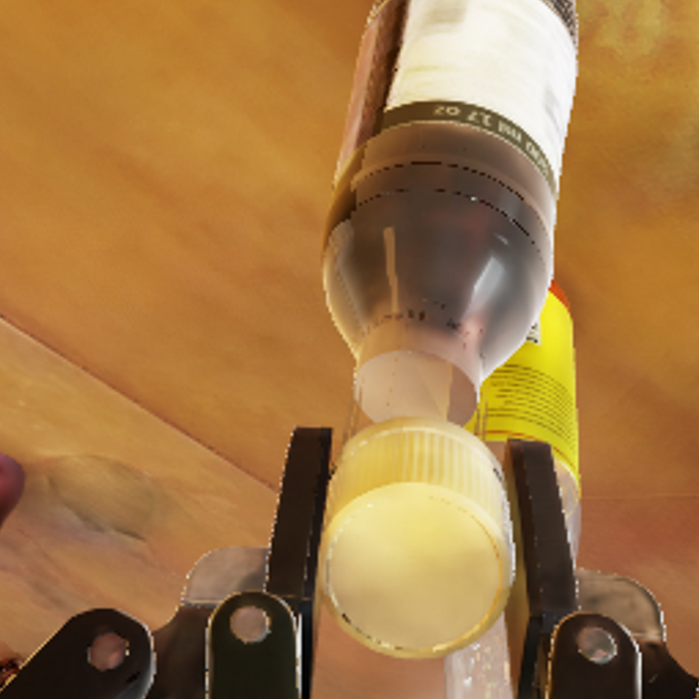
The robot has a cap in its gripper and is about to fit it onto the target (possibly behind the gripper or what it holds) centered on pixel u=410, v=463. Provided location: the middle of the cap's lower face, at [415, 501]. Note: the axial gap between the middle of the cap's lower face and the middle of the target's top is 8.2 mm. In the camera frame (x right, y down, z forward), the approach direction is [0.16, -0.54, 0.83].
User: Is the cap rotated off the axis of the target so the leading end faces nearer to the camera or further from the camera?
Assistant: further
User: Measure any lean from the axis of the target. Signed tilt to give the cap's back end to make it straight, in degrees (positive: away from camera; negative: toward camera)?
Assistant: +21°
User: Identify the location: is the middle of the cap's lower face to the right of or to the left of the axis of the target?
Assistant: right
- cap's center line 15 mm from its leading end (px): [414, 555]
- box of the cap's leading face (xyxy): [324, 415, 507, 583]
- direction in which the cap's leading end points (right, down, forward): [0.06, -0.21, 0.98]
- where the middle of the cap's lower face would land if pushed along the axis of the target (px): [420, 463]
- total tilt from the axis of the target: 21°
